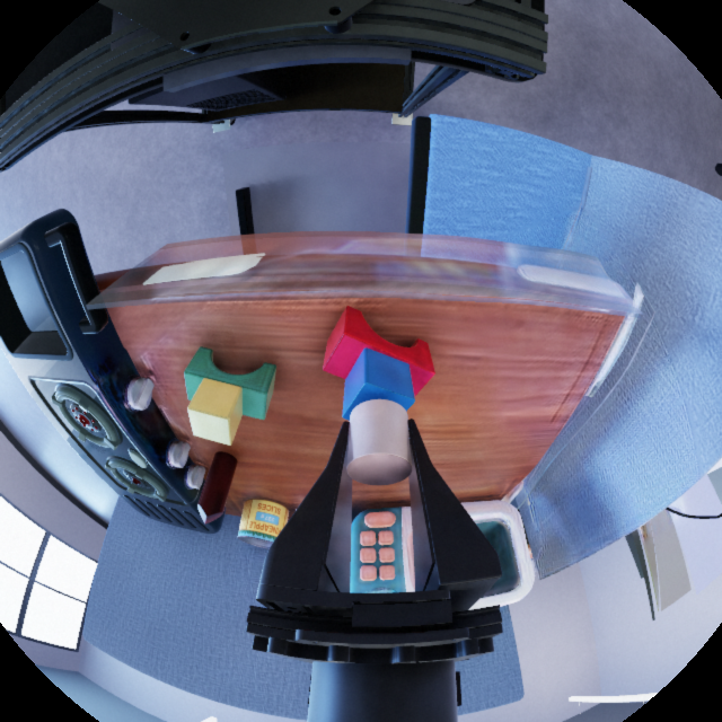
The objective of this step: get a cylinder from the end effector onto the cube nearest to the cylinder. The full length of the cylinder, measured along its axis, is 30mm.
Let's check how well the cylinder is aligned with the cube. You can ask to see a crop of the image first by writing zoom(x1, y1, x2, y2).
zoom(310, 340, 470, 500)
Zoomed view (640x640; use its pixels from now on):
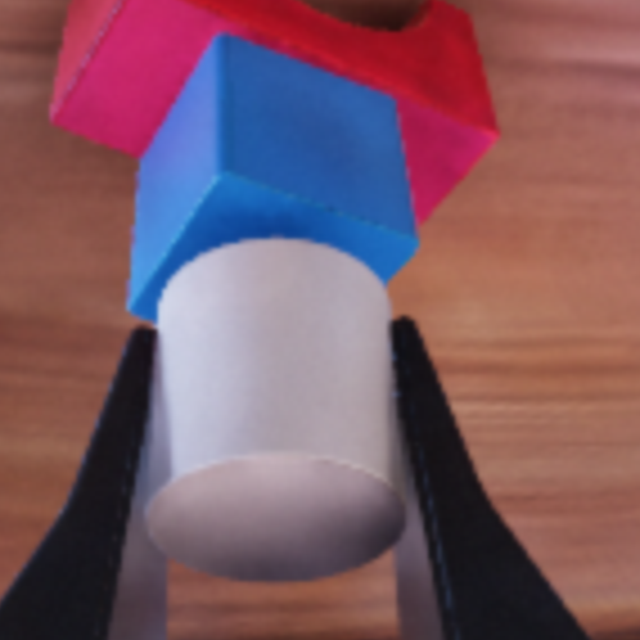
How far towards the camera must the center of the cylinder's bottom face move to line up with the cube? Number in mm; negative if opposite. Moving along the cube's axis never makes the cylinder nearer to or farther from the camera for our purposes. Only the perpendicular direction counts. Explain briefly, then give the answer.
Leading end at (274, 314), cube at (270, 280)
Gap along the axis ≈ 8.5 mm
Pushed straight on, it lands at (273, 263)
Its miss has a component of 16.5 px nearer to the camera
Scale that way ≈ 5.19 px/mm
Offset = 16.5 / 5.19 = 3.2 mm
Answer: -3.2
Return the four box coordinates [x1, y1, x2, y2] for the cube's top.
[123, 169, 425, 372]
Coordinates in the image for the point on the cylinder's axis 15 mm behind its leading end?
(275, 414)
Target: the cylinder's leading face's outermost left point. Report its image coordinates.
(158, 316)
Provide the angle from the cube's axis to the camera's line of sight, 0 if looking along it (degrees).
48 degrees
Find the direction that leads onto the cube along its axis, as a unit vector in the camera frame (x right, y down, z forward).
[0.02, -0.63, 0.77]
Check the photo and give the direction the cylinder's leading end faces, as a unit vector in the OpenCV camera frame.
[0.03, -0.64, 0.77]
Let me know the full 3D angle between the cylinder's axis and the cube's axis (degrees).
1 degree
